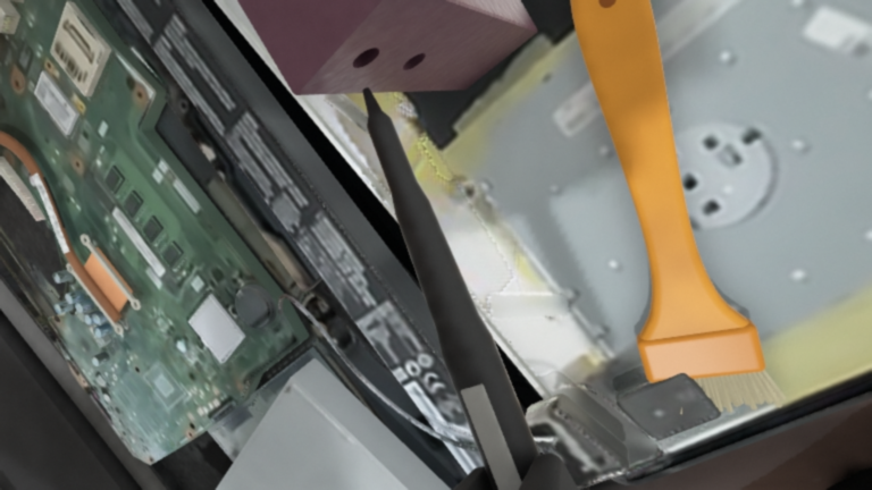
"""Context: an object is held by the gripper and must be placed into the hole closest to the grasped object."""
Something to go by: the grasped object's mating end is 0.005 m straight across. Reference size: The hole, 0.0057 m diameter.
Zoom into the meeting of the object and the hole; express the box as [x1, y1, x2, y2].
[270, 10, 520, 260]
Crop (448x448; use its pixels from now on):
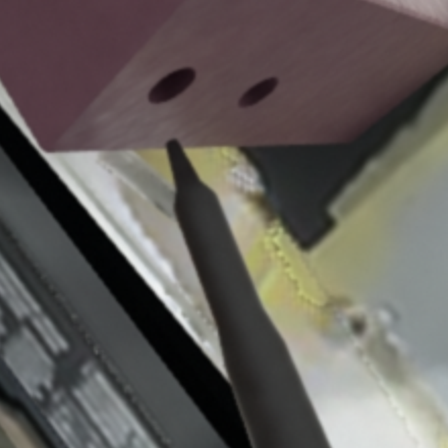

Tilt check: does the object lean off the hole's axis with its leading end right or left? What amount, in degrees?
right, 9°

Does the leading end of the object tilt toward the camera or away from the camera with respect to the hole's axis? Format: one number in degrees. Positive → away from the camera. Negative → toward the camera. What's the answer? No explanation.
9

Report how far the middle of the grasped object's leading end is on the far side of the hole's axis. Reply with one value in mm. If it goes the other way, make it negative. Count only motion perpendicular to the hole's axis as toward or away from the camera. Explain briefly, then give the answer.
Leading end at (171, 143), hole at (172, 86)
Gap along the axis ≈ 4.9 mm
Pushed straight in, it lands at (147, 101)
Its miss has a component of 0.2 px away from the camera
Scale that way ≈ 4.01 px/mm
Offset = 0.2 / 4.01 = 0.0 mm
Answer: 0.0

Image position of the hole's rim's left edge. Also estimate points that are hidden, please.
(148, 101)

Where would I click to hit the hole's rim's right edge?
(195, 70)

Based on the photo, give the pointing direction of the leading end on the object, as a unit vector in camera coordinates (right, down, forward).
[-0.37, -0.92, 0.12]

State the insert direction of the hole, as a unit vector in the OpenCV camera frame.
[-0.51, -0.86, -0.03]
